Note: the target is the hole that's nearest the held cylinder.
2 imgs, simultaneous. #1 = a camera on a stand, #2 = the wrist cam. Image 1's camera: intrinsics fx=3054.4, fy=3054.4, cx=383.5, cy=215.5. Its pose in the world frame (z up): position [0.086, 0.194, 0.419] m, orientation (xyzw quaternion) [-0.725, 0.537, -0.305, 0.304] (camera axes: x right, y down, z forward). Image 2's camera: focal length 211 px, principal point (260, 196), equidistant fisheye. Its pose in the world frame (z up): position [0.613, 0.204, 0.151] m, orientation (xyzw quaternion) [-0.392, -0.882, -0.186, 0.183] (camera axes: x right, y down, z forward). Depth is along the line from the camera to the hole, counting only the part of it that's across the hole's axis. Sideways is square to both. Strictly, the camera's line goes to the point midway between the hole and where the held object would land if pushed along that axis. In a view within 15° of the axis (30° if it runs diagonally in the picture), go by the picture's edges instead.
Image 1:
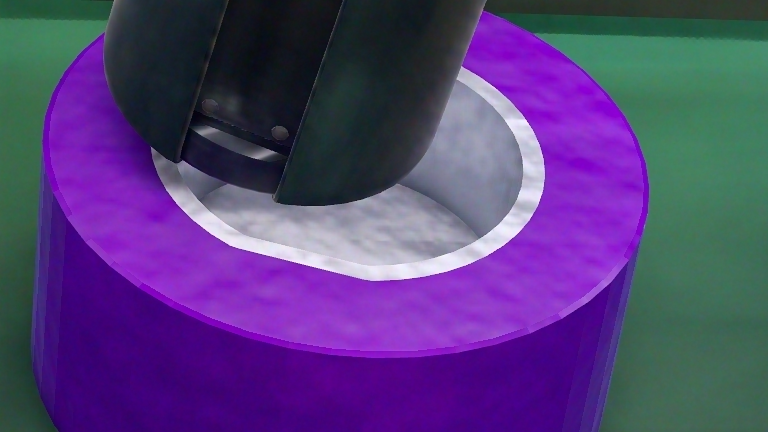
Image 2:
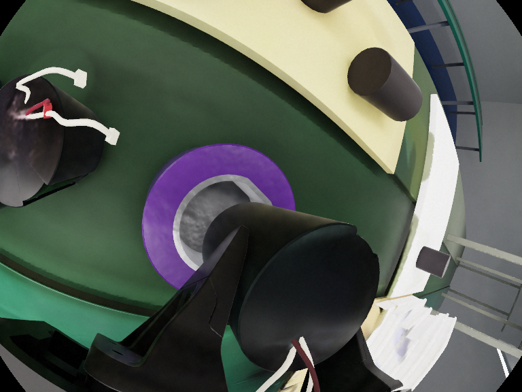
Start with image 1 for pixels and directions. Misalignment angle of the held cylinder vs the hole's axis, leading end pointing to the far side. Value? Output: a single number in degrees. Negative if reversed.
+3.6
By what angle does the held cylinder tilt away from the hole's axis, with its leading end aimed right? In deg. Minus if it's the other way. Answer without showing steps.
-9.2
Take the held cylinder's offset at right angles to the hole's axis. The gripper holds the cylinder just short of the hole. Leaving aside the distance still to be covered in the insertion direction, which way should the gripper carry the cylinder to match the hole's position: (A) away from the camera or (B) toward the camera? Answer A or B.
B
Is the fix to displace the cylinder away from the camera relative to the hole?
No
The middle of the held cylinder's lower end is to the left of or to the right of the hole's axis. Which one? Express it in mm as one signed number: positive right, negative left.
-19.6
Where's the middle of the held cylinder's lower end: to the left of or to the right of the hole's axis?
left
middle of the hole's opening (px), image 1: (348, 150)
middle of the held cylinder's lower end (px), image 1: (268, 90)
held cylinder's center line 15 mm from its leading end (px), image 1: (284, 40)
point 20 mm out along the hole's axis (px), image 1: (358, 79)
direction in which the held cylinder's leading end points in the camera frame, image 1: [-0.27, 0.70, 0.66]
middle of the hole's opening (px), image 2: (227, 229)
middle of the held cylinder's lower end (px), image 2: (248, 248)
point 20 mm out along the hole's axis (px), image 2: (237, 238)
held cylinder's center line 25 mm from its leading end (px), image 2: (259, 257)
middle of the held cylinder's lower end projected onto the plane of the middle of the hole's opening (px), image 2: (243, 243)
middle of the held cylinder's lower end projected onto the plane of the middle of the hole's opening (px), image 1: (263, 126)
